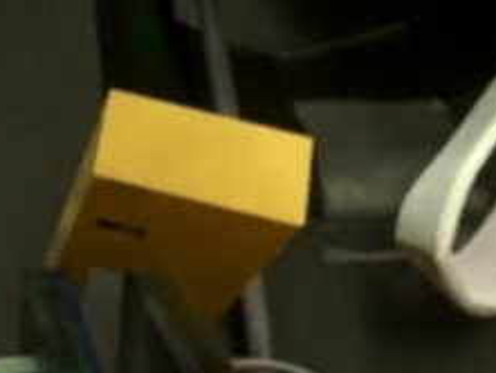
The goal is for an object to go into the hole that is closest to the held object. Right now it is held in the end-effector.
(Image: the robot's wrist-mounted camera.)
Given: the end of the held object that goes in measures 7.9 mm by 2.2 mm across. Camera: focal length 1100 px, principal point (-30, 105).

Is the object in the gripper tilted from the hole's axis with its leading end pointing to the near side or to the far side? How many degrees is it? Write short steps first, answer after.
If it were straight, the object would be seen about 68° from end-on
It's seen about 85° from end-on
Its rear end leans 85 - 68 = 17° to the far side, so its leading end points to the near side
Answer: Near side, 17°
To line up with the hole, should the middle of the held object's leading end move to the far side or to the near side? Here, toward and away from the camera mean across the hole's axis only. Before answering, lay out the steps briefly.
Leading end at (111, 270), hole at (121, 228)
Gap along the axis ≈ 15.6 mm
Pushed straight in, it lands at (127, 185)
Its miss has a component of 43.0 px to the near side
Scale that way ≈ 2.44 px/mm
Offset = 43.0 / 2.44 = 17.6 mm
Answer: Far side
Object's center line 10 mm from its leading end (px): (99, 332)
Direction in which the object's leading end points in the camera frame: [0.22, -0.95, 0.21]
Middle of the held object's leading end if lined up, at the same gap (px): (106, 308)
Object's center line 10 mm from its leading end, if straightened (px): (100, 329)
